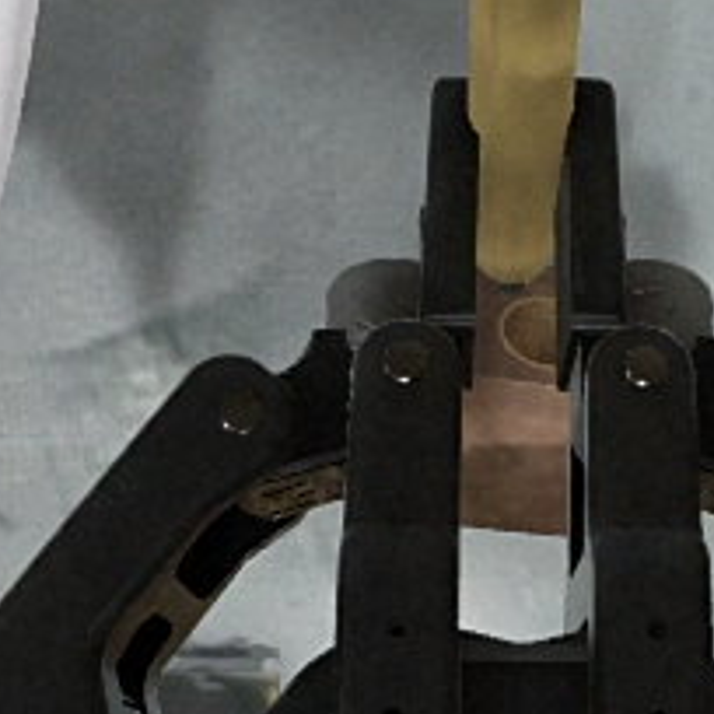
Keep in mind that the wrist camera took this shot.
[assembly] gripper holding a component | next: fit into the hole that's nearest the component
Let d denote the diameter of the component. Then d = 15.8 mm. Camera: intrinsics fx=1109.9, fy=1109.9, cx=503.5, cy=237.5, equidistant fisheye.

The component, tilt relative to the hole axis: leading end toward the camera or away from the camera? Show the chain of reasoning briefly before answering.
If it were straight, the component would be seen about 46° from end-on
It's seen about 22° from end-on
Its back end leans 46 - 22 = 24° toward the camera, so its leading end points away from the camera
So: Away

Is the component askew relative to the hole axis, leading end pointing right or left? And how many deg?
Right, 3°

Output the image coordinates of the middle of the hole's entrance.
[547, 332]

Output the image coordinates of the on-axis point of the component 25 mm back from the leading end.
[513, 232]

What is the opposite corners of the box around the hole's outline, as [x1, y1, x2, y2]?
[503, 300, 592, 365]

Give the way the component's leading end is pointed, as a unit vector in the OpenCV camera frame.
[-0.01, 0.42, 0.91]

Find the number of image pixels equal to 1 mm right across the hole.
5.3

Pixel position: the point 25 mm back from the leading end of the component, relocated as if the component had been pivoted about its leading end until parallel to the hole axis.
[534, 185]

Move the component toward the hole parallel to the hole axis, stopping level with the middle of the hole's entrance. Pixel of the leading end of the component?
[501, 326]

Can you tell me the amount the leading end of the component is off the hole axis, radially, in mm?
8.8 mm
